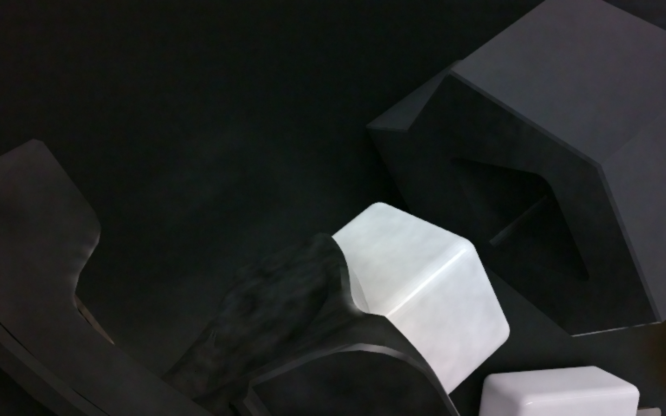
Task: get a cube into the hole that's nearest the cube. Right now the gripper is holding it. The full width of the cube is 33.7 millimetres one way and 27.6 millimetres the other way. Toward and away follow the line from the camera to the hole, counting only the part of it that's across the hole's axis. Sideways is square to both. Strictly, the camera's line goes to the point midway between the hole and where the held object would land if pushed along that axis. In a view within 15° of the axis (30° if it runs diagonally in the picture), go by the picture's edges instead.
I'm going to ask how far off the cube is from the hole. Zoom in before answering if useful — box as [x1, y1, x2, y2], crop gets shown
[256, 6, 666, 416]
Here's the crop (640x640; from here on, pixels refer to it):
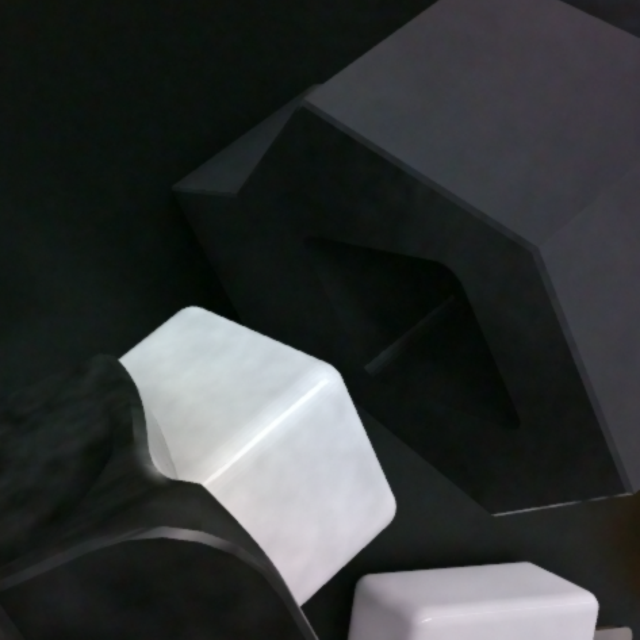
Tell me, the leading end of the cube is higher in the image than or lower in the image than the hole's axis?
Higher
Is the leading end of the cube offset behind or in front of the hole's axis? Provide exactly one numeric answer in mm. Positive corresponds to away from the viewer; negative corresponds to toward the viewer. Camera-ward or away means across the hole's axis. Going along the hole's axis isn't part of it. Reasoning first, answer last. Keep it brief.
Leading end at (295, 399), hole at (405, 328)
Gap along the axis ≈ 22.2 mm
Pushed straight in, it lands at (409, 306)
Its miss has a component of 17.5 px toward the viewer
Scale that way ≈ 3.11 px/mm
Offset = 17.5 / 3.11 = 5.6 mm
So: -5.6
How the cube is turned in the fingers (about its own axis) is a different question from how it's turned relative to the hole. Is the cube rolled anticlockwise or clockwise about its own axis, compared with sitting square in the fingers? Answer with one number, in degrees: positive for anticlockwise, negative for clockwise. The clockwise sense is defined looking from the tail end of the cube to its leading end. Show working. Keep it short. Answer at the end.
Across its leading end, its midline runs from (260, 325) to (327, 467)
Square in the fingers, that would run from (253, 323) to (335, 471)
So it's rolled about 7° clockwise
So: -7
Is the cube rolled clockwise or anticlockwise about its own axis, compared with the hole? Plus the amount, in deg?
Clockwise, 6°
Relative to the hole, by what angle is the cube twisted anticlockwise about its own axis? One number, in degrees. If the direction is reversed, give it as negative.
-6
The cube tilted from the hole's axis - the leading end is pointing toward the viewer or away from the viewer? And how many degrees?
Away, 1°
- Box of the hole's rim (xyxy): [297, 233, 526, 435]
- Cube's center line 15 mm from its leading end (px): (215, 468)
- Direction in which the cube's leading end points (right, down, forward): [0.76, -0.59, 0.28]
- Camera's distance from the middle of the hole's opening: 17.1 cm
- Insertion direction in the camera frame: [0.77, -0.58, 0.26]
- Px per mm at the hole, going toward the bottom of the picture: 6.9
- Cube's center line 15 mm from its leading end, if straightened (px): (213, 466)
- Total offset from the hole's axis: 6.0 mm
